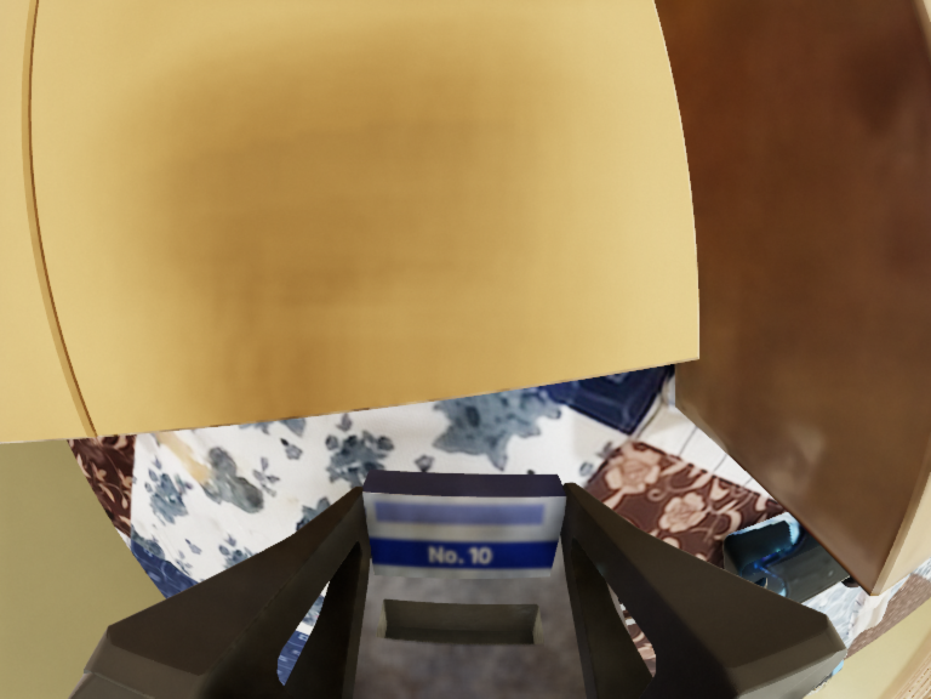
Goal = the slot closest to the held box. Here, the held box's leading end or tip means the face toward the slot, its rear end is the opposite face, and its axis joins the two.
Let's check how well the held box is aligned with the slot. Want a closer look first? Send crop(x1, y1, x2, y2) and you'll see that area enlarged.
crop(310, 419, 590, 699)
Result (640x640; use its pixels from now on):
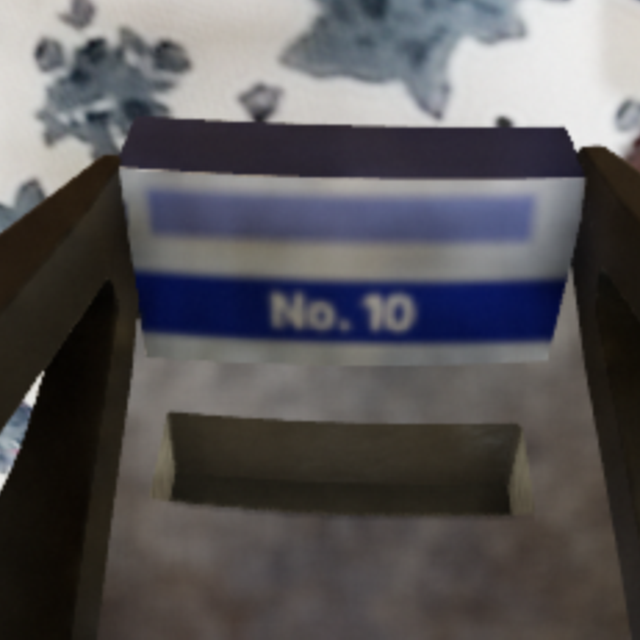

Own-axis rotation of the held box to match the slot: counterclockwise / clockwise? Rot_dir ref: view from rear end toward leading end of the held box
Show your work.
Across its leading end, its midline runs from [152, 327] to [540, 331]
Matched to the slot, that would run from [153, 323] to [540, 334]
So it's rolled about 2° counterclockwise
Final answer: clockwise

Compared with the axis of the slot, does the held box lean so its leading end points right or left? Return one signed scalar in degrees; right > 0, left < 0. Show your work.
Leading end at [347, 335]
20 mm back along its center line: [352, 204]
If it were straight, that would be at [353, 214]
The difference has a component of 1.9 px left
At about 8.73 px/mm, that's 1.9 / 8.73 = 0.2 mm
Its rear end leans asin(0.2 / 20) = 1° that way, so its leading end points right
Final answer: +1

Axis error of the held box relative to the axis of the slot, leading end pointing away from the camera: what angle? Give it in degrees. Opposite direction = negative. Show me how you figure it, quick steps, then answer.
If it were straight, the held box would be seen about 45° from end-on
It's seen about 50° from end-on
Its rear end leans 50 - 45 = 5° away from the camera, so its leading end points toward the camera
Final answer: -5

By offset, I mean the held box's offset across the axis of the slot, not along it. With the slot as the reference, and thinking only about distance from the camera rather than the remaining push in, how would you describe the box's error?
Closer to the camera than the target
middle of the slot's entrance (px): [343, 467]
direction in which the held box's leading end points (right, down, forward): [-0.03, 0.98, 0.21]
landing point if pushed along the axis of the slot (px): [339, 485]
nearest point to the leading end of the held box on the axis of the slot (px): [351, 315]
